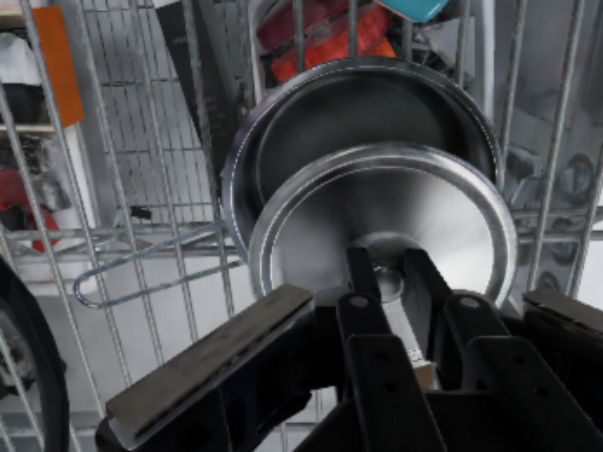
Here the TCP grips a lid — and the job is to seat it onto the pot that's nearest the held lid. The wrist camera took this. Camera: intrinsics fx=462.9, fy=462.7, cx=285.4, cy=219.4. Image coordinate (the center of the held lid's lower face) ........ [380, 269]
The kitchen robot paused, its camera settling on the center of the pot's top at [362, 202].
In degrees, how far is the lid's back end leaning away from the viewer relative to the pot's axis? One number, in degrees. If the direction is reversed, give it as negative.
1

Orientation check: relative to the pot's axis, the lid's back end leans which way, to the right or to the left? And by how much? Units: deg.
1° left

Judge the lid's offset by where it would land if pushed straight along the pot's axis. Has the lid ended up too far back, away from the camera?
Yes

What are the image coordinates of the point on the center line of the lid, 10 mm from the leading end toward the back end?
[383, 284]

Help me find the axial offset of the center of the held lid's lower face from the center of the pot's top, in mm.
2.0

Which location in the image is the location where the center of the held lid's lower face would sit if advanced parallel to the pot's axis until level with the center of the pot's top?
[379, 267]
